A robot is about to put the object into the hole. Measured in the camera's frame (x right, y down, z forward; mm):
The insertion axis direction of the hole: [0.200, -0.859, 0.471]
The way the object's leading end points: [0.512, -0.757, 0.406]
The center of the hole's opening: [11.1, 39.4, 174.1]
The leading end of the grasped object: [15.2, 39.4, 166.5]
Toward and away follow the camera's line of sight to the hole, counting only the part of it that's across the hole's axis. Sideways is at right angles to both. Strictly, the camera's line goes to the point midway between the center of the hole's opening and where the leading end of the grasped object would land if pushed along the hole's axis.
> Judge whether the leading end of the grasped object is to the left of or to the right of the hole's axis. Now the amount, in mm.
right, 5 mm
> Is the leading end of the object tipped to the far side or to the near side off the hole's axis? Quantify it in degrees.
0 degrees
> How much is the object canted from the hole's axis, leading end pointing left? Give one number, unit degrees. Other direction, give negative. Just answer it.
-19
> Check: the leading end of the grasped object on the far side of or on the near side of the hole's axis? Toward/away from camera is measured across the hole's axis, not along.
near side
